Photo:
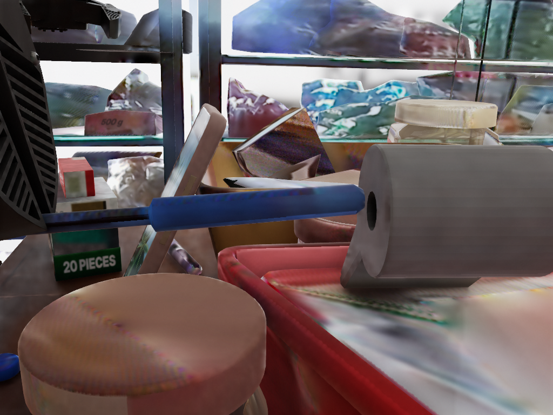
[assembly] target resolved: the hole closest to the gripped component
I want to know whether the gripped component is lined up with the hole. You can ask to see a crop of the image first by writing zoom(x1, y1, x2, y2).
zoom(230, 150, 410, 330)
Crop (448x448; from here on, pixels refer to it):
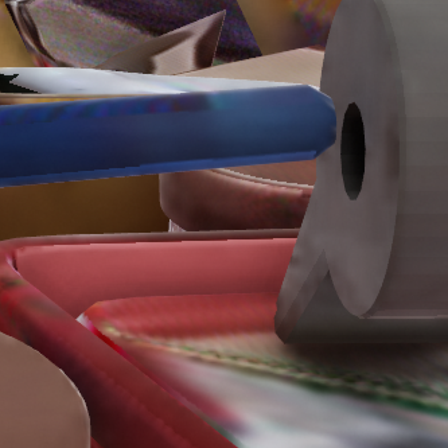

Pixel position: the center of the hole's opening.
[352, 151]

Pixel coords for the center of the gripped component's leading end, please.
[330, 120]

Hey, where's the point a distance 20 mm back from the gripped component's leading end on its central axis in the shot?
[139, 135]

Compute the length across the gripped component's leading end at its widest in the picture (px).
66

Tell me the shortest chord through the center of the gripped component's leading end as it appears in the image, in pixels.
15

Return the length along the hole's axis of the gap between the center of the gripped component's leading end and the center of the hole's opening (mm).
4

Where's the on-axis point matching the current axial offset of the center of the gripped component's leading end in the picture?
[313, 151]

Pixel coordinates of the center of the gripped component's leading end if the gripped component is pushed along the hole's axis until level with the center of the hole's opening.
[372, 120]

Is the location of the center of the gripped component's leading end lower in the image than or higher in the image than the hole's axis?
Higher

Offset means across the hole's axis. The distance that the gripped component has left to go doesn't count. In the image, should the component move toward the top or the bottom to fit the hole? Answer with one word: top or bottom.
bottom

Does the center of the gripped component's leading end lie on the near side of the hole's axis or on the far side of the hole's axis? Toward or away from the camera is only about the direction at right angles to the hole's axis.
Near side

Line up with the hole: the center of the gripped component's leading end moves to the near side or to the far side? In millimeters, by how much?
8 mm to the far side

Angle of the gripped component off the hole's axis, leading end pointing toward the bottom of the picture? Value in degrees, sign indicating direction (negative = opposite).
-5

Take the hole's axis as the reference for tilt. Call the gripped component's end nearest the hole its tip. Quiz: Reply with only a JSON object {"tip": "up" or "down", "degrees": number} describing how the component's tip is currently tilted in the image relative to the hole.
{"tip": "up", "degrees": 5}

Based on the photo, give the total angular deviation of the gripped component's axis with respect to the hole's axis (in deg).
5
